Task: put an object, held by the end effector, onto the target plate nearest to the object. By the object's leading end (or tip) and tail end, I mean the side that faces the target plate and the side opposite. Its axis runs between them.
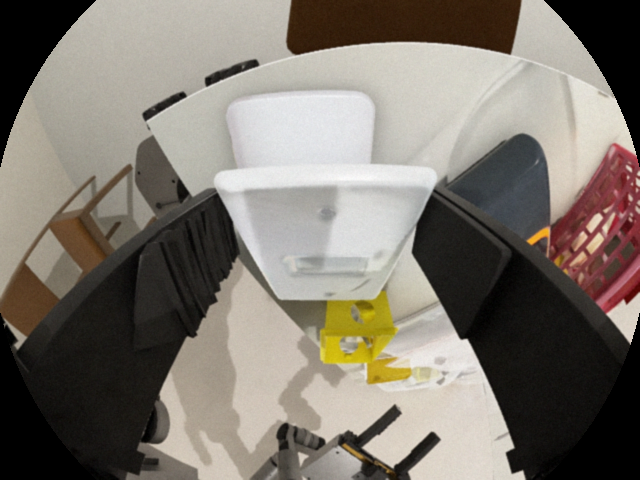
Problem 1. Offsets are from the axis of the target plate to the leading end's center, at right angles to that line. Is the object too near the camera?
No
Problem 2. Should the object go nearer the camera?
Yes
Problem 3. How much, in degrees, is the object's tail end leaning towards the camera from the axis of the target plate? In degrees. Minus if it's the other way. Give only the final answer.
-11
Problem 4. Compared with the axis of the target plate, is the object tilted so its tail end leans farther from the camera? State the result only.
yes
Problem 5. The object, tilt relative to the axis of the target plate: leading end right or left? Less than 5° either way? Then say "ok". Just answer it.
ok
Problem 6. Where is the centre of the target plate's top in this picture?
(303, 202)
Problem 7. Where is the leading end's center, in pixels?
(326, 255)
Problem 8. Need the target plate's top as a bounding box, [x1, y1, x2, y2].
[222, 95, 376, 267]
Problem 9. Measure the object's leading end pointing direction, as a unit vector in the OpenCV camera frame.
[0.00, -0.84, 0.55]
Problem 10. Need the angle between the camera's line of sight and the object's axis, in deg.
61
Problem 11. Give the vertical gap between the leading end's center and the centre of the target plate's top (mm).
28.1
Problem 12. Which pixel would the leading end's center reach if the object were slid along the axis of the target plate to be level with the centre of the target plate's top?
(326, 218)
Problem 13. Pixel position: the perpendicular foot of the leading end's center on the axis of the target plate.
(299, 239)
